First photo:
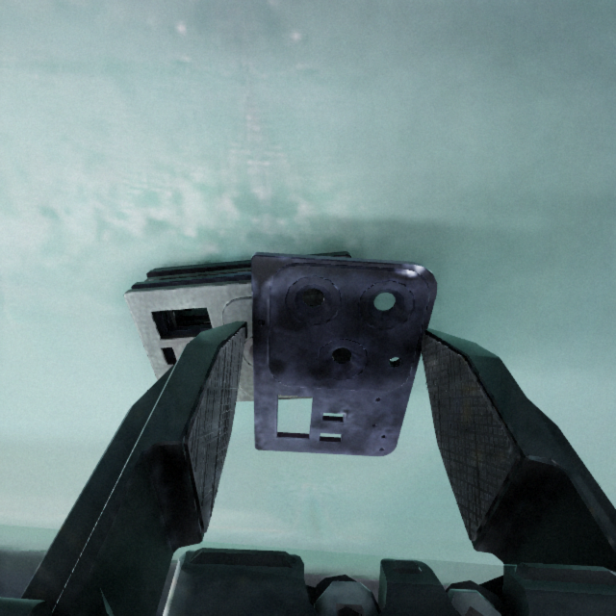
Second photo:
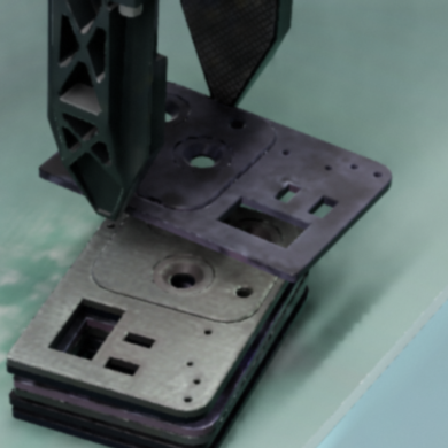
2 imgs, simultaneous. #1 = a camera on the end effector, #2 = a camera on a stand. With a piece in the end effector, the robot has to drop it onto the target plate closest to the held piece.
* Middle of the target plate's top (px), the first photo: (289, 352)
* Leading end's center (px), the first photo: (333, 368)
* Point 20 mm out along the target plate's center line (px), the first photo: (283, 391)
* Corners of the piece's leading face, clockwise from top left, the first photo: (252, 251), (441, 263), (392, 452), (255, 444)
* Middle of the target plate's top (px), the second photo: (199, 252)
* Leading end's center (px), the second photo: (218, 177)
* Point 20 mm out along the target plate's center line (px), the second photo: (199, 188)
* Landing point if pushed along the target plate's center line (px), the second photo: (218, 214)
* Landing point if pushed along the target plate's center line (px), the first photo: (333, 346)

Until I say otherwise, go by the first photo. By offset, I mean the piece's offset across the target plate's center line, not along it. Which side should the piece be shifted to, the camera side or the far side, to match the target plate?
The far side, 3.9 mm.

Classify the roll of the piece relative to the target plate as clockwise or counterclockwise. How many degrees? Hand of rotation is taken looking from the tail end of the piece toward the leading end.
10° clockwise

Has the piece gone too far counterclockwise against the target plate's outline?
No

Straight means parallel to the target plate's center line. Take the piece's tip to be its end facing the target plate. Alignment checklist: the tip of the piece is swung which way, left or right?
left

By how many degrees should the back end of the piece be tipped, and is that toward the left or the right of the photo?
2°, toward the left.

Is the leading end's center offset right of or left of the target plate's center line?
Right

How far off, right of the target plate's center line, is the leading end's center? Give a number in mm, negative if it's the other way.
15.0

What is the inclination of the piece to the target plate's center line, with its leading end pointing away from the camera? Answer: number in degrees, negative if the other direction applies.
0
